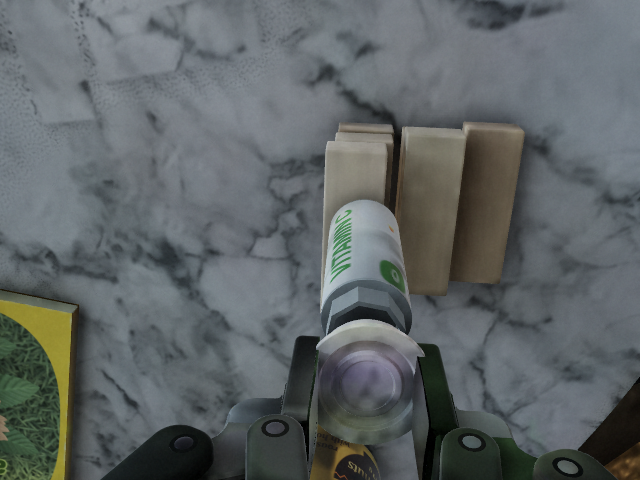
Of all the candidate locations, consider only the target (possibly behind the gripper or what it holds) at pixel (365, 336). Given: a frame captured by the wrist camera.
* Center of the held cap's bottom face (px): (366, 365)
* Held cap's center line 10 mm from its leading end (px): (367, 381)
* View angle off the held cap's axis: 26 deg
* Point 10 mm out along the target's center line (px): (365, 355)
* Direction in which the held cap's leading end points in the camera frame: [0.05, -0.25, 0.97]
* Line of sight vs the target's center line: 32 deg

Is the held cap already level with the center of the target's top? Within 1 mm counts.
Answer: No
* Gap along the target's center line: 7.2 mm
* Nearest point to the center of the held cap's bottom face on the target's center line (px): (365, 349)

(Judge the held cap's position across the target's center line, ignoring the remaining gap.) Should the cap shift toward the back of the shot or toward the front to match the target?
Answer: Toward the front

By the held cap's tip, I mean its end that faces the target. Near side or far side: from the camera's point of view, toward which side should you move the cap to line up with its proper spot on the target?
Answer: Near side

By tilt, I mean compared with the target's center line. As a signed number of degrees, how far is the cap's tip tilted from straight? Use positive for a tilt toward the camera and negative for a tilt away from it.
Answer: -9°

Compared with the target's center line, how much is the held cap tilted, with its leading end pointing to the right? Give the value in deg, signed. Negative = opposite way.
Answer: -1
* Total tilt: 9 deg
